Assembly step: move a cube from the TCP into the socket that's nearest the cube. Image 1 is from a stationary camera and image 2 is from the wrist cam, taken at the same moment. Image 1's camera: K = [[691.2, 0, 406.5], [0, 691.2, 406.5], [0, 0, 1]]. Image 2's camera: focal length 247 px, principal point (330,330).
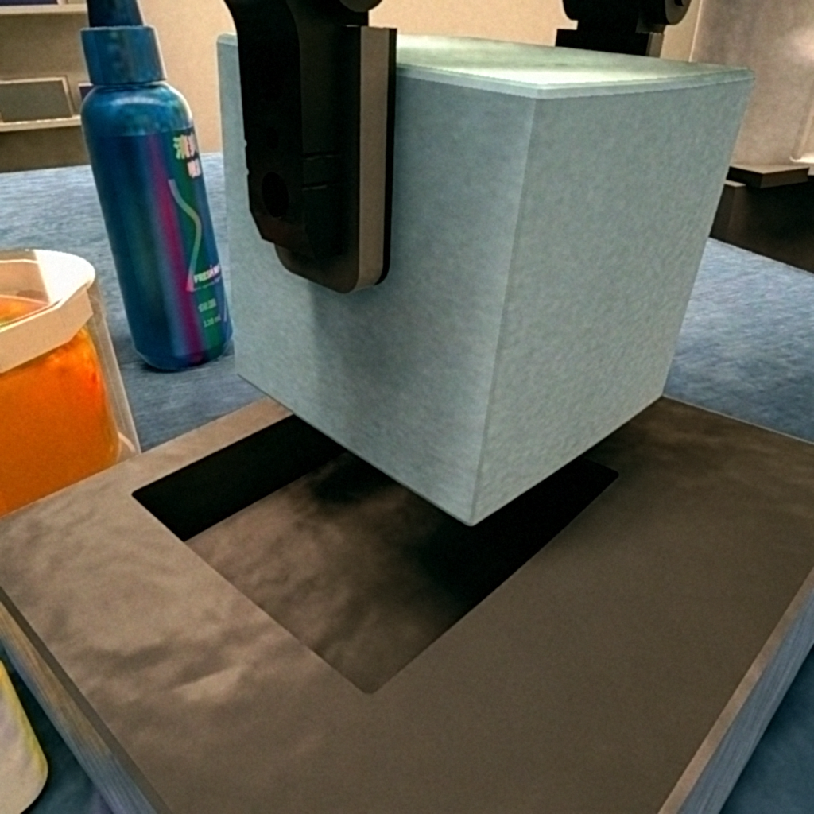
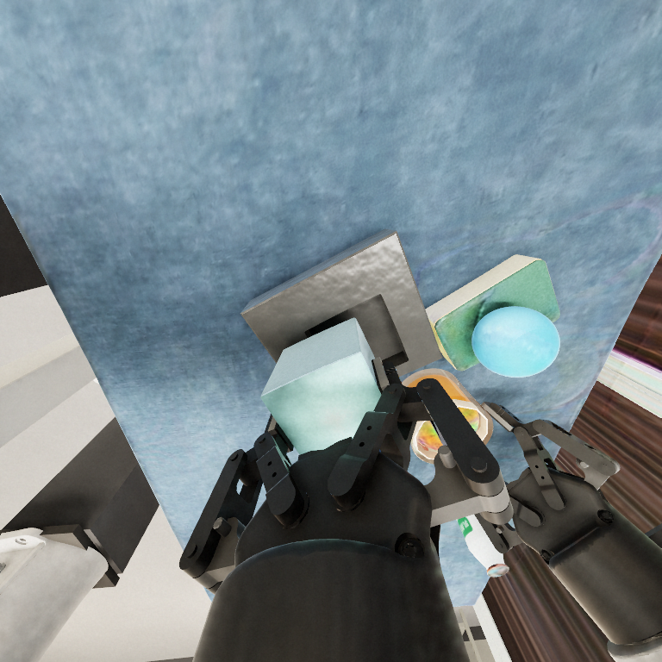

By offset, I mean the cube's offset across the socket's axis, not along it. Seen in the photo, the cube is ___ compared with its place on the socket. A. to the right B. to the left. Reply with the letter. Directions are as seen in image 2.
B

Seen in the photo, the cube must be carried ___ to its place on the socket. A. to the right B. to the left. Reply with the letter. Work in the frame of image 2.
A
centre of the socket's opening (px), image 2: (358,346)
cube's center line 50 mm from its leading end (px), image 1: (474,164)
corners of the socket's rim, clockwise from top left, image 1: (124,495), (377,373), (625,474), (369,700)
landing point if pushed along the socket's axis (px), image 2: (334,358)
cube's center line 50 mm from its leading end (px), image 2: (334,400)

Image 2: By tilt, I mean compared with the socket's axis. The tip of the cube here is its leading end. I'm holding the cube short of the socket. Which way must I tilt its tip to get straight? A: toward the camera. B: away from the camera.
A

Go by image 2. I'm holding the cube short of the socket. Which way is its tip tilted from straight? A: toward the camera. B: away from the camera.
B
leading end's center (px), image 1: (450,388)
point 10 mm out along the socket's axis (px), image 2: (360,351)

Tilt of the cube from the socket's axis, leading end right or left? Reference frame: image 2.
right

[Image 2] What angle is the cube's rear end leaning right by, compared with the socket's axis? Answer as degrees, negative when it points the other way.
-4
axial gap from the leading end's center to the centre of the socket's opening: 12.8 mm
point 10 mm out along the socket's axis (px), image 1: (371,446)
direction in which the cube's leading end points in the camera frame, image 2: [0.03, -0.37, 0.93]
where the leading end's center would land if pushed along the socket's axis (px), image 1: (450,435)

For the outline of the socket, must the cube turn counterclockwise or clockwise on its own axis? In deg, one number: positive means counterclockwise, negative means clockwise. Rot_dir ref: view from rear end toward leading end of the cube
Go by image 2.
1
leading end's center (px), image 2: (335,365)
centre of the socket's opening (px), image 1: (374,484)

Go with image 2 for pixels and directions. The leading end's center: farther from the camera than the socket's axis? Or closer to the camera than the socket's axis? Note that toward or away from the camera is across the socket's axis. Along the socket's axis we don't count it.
farther
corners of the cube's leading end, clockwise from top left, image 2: (282,348), (354,315), (386,381), (319,408)

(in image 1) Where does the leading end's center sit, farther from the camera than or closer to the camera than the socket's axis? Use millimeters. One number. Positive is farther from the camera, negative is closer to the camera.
19.1

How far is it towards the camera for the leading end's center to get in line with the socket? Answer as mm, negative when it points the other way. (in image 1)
19.1
